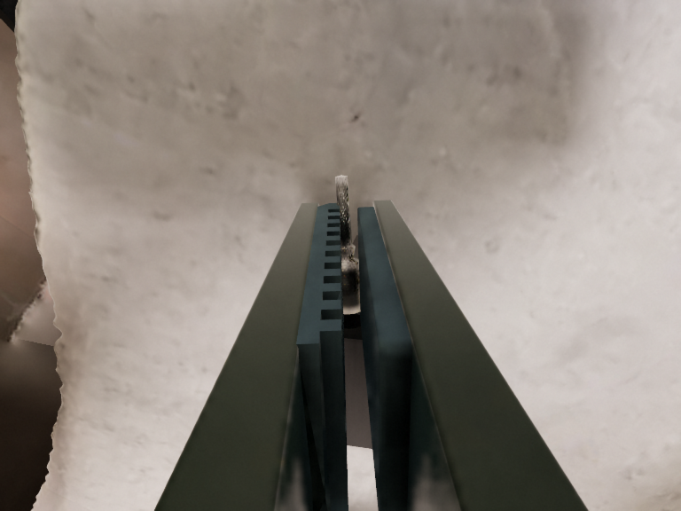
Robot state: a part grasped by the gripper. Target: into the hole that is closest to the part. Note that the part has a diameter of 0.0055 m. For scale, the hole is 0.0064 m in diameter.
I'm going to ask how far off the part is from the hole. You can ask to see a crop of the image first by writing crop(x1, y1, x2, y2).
crop(190, 120, 430, 360)
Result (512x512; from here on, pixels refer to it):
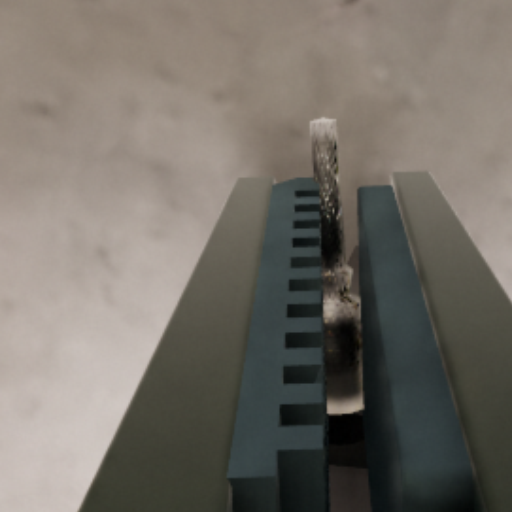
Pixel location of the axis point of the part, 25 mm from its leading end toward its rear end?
(323, 140)
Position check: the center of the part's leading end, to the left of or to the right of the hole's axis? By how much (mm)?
0 mm
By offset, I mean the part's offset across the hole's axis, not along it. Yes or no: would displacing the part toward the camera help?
No
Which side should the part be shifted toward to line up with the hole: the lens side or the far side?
the far side
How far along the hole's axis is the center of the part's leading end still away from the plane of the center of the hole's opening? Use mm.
4 mm
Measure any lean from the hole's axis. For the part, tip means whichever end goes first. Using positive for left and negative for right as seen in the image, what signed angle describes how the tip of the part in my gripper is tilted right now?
-3°
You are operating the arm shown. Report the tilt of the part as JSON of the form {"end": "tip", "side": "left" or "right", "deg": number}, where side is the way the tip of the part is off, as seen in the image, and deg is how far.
{"end": "tip", "side": "right", "deg": 3}
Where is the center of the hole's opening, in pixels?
(339, 427)
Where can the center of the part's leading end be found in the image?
(340, 409)
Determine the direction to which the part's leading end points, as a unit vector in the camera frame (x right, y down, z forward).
[0.06, 0.96, 0.28]
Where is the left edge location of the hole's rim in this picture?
(306, 427)
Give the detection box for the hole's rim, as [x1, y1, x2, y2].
[306, 411, 372, 445]
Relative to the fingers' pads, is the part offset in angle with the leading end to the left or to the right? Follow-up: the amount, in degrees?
Right, 2 degrees
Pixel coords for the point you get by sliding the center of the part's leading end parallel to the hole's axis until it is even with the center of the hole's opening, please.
(340, 443)
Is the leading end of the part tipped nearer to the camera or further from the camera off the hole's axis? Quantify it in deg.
Nearer, 5 degrees
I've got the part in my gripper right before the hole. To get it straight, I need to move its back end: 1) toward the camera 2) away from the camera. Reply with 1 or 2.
1
